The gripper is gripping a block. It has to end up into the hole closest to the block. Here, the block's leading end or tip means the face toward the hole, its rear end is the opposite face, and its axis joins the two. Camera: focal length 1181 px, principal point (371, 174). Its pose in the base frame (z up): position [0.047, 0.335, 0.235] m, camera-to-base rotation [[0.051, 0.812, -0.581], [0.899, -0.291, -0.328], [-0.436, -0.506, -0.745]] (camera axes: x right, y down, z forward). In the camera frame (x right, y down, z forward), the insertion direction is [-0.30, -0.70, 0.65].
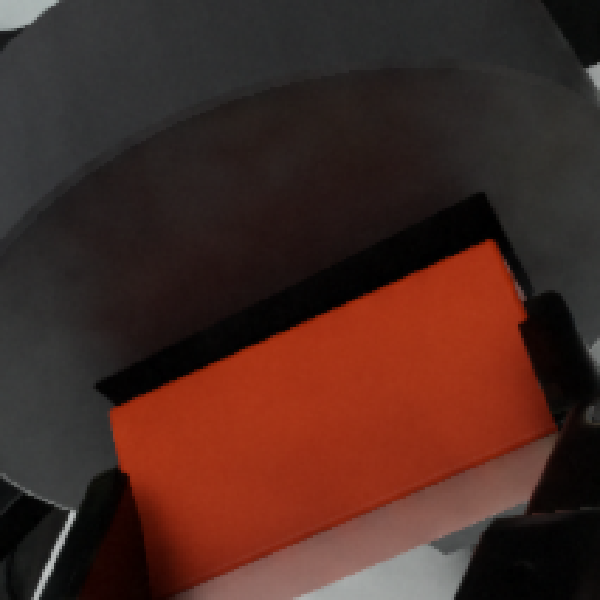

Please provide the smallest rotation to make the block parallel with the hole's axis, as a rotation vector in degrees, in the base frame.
[2, -9, 3]
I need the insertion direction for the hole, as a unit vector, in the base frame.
[-0.96, -0.27, 0.00]
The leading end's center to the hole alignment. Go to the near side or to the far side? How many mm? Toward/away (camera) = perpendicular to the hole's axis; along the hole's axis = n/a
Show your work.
Leading end at (327, 353), hole at (324, 337)
Gap along the axis ≈ 4.4 mm
Pushed straight in, it lands at (319, 330)
Its miss has a component of 8.4 px to the near side
Scale that way ≈ 3.78 px/mm
Offset = 8.4 / 3.78 = 2.2 mm
Answer: far side, 2.2 mm
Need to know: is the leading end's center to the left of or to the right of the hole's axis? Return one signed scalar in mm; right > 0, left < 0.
-0.4
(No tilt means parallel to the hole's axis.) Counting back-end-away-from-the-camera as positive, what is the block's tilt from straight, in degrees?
10 degrees
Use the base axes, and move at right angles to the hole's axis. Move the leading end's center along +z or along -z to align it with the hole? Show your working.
Move right ≈ 0.4 mm, along [-0.26, 0.91, -0.31]
Move to the far side ≈ 2.2 mm, along [0.09, -0.30, -0.95]
z: 0.4 × -0.31 + 2.2 × -0.95 = -2.2 mm
Answer: -z
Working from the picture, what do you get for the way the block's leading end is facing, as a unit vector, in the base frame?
[-0.96, -0.21, 0.16]
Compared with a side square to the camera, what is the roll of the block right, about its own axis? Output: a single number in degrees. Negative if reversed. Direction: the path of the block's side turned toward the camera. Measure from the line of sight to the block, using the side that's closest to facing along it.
-13
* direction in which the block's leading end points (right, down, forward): [-0.31, -0.80, 0.52]
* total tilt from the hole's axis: 10 degrees
